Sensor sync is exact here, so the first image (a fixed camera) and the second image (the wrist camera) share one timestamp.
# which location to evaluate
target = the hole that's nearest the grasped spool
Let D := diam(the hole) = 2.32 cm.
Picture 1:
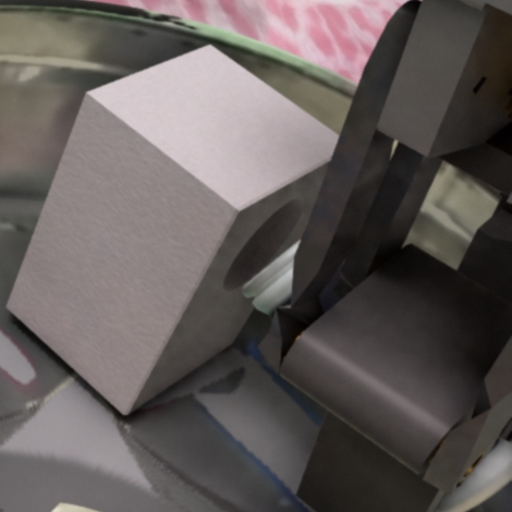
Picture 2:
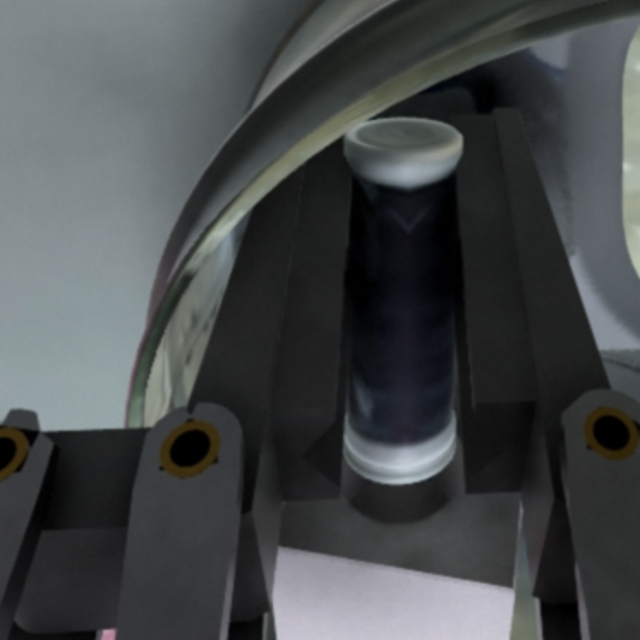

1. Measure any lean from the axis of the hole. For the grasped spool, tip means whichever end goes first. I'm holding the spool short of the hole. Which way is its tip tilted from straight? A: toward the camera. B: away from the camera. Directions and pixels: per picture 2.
A
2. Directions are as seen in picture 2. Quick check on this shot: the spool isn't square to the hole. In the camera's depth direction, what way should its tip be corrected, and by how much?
Away from the camera, 16°
